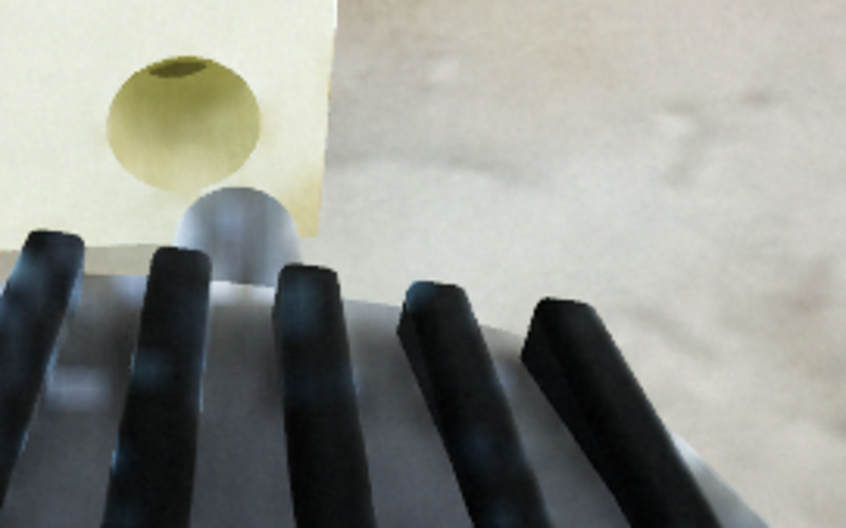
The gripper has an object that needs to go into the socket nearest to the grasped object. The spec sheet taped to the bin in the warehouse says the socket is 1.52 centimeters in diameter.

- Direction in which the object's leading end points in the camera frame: [0.08, -0.45, 0.89]
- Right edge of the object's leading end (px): (299, 234)
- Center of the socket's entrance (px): (183, 126)
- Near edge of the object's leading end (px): (230, 182)
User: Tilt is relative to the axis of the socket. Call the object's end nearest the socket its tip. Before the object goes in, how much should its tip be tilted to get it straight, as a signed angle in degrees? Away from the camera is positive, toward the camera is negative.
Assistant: -14°
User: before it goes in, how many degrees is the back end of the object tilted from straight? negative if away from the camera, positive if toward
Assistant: +14°
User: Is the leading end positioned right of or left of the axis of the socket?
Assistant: Right
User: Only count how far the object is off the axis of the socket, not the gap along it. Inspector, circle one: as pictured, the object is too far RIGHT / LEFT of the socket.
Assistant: Right
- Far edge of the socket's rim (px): (192, 190)
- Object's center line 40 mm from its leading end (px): (228, 476)
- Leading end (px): (236, 241)
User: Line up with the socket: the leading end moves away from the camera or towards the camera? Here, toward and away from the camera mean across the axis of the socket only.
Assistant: Towards
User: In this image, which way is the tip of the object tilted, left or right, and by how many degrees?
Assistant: Right, 4 degrees
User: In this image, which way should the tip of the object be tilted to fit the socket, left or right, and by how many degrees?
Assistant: Left, 4 degrees
